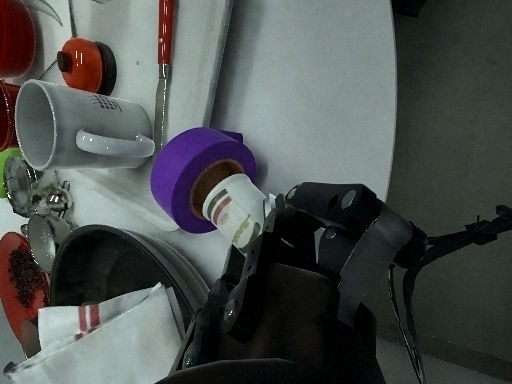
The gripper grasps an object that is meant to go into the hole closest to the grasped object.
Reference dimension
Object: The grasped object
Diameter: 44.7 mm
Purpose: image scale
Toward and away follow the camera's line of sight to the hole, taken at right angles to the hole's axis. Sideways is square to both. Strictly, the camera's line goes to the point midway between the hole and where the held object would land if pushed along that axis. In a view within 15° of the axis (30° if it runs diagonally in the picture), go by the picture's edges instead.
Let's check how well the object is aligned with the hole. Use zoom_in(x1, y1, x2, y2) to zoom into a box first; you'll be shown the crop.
zoom_in(160, 130, 280, 250)
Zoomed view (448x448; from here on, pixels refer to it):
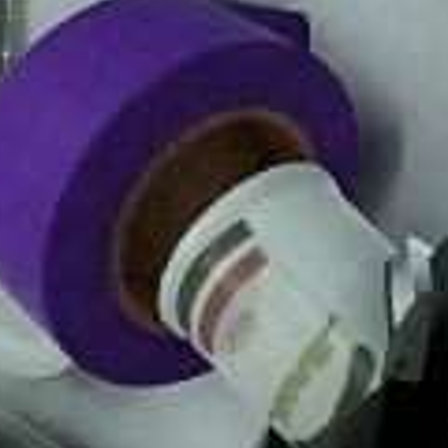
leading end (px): [247, 247]
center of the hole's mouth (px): [222, 225]
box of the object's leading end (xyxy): [155, 160, 329, 329]
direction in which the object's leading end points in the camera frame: [-0.67, -0.62, 0.41]
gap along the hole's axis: 8.5 mm
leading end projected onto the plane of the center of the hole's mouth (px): [222, 229]
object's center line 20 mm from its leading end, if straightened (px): [311, 296]
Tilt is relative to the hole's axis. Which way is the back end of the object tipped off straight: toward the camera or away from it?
The back end is tipped away from the camera.
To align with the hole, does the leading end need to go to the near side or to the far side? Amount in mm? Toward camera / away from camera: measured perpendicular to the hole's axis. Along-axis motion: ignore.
0.7 mm to the near side
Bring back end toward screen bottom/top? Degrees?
Toward screen top, 8°
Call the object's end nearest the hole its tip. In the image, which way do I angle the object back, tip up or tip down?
Tip down
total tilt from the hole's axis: 13°
